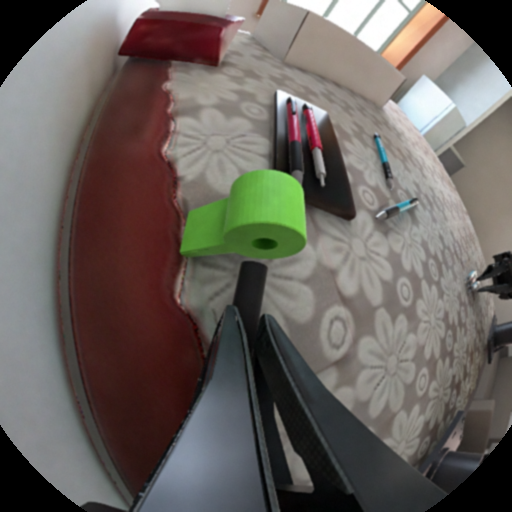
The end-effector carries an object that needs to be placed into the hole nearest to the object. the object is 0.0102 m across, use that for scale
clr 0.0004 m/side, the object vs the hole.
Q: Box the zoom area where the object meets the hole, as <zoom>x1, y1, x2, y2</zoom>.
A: <zoom>180, 210, 340, 370</zoom>
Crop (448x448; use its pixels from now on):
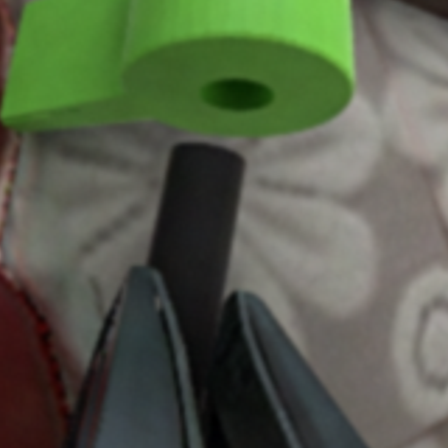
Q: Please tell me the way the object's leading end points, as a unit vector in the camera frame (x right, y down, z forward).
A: [0.17, -0.91, 0.38]
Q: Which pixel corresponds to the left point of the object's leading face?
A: [169, 150]
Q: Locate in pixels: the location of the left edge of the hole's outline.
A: [199, 93]
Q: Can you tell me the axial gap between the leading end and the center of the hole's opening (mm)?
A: 12 mm
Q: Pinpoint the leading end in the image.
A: [208, 157]
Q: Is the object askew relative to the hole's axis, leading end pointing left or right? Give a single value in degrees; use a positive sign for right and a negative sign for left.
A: 7
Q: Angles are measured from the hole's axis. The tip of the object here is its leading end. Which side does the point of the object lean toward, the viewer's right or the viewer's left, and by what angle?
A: The viewer's right, 7°
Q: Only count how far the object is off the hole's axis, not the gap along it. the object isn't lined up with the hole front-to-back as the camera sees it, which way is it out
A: forward, toward the camera
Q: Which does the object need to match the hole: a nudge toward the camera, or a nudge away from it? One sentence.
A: It needs a nudge away from the camera.
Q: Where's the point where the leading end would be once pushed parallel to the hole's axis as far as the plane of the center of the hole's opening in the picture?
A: [213, 76]
